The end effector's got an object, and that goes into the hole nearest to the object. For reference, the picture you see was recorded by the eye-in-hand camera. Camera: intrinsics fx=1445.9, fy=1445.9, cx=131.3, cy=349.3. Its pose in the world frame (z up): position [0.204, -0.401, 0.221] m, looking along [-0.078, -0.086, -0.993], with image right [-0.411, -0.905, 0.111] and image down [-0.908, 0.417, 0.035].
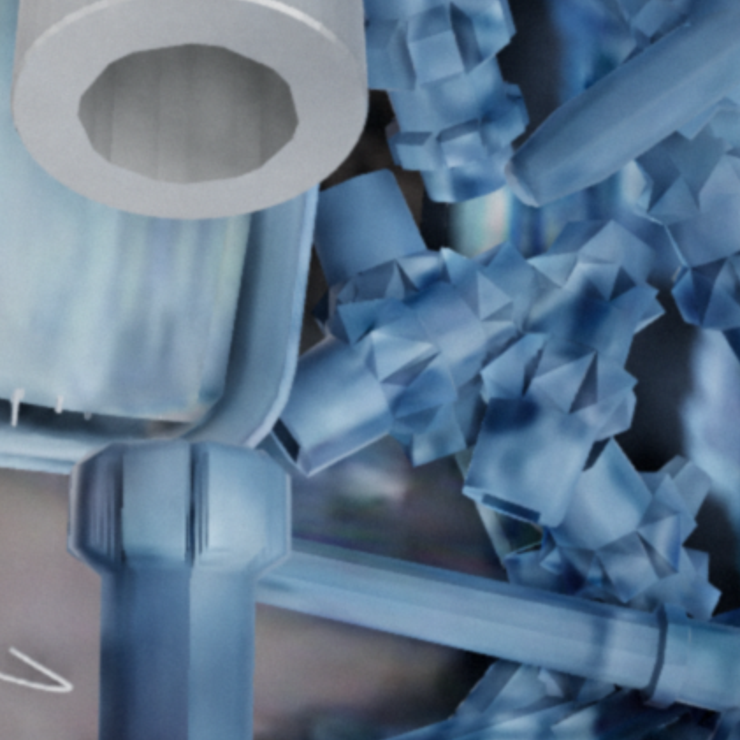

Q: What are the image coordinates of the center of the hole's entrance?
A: (188, 118)
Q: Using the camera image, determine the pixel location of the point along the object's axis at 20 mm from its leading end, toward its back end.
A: (175, 707)
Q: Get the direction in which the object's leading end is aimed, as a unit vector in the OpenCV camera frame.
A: [0.03, -0.97, 0.25]
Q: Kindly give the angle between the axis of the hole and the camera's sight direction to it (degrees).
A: 51°
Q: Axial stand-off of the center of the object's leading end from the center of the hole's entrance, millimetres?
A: 35.2 mm
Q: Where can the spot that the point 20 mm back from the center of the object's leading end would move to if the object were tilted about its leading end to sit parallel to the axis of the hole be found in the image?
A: (176, 697)
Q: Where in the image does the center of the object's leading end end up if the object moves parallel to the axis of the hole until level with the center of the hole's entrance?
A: (187, 116)
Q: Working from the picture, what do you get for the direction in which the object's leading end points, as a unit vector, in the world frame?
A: [0.85, -0.45, -0.28]
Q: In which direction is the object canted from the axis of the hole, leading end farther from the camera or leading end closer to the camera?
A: Closer
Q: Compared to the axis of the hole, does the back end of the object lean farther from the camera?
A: Yes
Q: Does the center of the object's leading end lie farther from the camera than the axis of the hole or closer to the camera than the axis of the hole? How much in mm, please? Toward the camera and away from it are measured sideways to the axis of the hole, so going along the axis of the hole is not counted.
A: Closer, 0.3 mm
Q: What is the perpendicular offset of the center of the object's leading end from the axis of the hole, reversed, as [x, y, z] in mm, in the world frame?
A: [-0.2, 0.0, -0.2]
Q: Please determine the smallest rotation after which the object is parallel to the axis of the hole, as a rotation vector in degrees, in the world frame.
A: [7, 14, -2]
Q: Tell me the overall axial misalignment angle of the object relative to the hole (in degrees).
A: 15°
